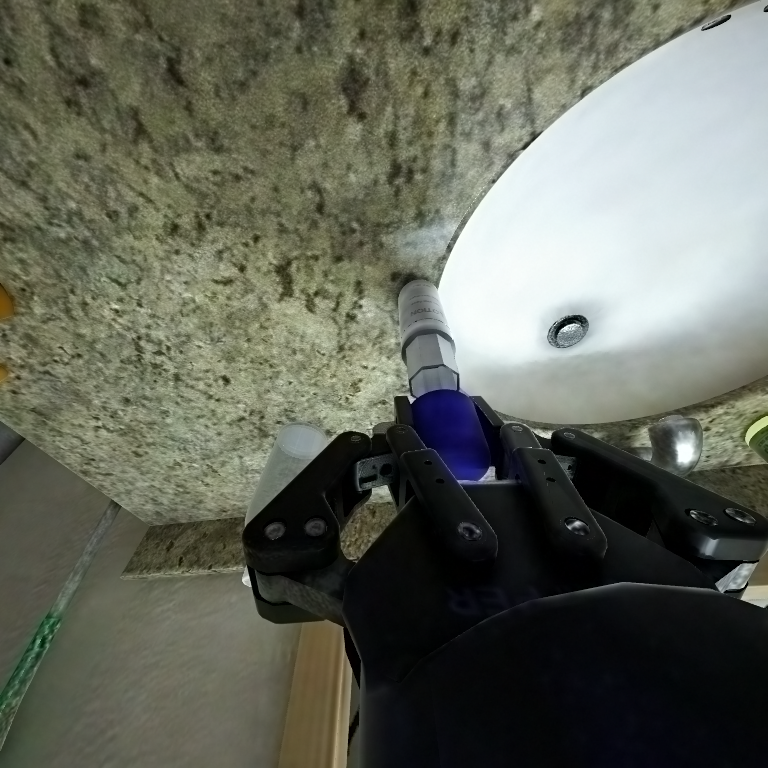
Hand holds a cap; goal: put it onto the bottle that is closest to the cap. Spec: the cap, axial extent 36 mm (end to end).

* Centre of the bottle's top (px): (434, 385)
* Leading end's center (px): (440, 415)
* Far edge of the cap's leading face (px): (444, 437)
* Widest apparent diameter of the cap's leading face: 69 px
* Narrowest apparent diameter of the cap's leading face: 48 px
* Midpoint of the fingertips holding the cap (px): (436, 411)
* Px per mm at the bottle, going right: 1.8
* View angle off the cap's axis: 45.4 deg
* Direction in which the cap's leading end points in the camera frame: [-0.01, -0.62, 0.78]
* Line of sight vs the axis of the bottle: 40.4 deg

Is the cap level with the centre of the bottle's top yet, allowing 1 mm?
No
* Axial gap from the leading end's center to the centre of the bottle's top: 20 mm
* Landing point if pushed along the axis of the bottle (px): (435, 391)

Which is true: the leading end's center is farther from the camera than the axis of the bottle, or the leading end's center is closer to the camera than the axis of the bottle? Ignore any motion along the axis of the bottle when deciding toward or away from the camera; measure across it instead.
Farther

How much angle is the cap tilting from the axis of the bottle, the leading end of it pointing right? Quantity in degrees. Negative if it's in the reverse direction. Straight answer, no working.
-1.2
